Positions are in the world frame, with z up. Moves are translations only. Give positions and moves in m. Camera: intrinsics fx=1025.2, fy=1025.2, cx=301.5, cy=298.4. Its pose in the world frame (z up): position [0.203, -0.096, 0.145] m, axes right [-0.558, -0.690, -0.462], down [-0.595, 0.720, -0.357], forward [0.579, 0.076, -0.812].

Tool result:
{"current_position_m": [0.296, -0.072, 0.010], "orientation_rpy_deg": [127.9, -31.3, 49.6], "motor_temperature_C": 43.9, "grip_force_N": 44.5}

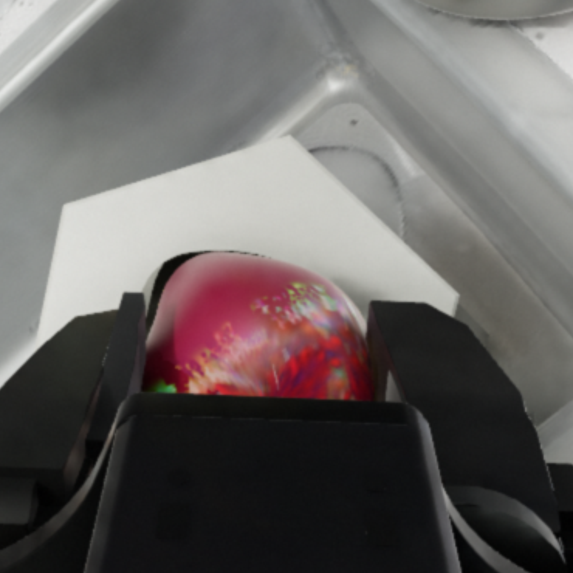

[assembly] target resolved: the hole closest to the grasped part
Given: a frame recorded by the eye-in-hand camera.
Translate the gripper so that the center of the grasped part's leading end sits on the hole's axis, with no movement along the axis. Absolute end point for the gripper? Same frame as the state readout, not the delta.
[0.297, -0.069, 0.011]
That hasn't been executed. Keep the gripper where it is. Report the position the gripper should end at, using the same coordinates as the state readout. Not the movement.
[0.296, -0.072, 0.010]
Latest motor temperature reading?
43.9 C
